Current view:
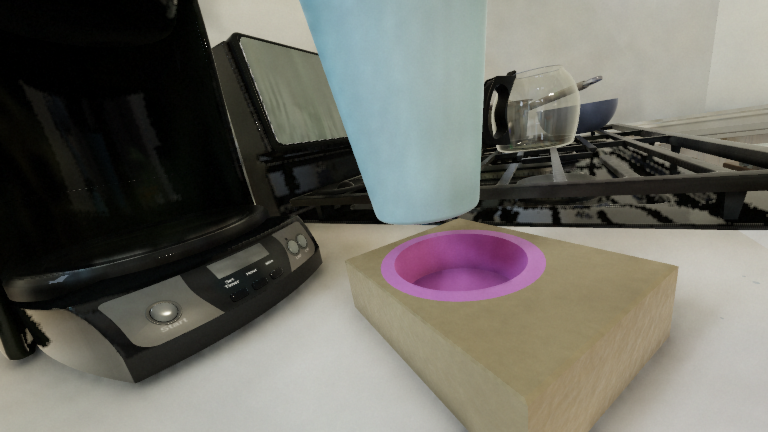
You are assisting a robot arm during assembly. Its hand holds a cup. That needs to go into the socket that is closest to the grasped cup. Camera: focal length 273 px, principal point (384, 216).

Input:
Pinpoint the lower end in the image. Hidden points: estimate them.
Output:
(426, 209)
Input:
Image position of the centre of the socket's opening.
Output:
(456, 256)
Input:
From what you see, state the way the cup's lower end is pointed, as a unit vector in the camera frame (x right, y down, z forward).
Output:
[0.19, 0.95, 0.26]
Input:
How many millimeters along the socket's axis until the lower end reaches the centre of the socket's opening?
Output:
25.3 mm
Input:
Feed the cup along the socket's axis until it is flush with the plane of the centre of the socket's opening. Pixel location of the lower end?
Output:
(431, 251)
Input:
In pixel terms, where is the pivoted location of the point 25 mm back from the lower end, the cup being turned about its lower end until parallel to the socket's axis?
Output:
(420, 163)
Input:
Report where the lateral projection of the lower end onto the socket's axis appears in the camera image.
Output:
(452, 211)
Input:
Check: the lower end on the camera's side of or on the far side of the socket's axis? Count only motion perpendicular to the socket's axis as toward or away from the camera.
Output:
far side
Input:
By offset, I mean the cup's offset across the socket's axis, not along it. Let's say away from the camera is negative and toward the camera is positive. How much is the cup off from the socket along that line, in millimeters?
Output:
-9.6 mm
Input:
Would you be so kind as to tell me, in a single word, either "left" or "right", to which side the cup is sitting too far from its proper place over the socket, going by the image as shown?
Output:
left
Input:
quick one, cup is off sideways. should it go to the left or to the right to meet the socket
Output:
to the right
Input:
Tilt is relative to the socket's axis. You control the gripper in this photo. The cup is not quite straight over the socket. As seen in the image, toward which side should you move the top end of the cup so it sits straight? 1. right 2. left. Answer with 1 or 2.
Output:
1
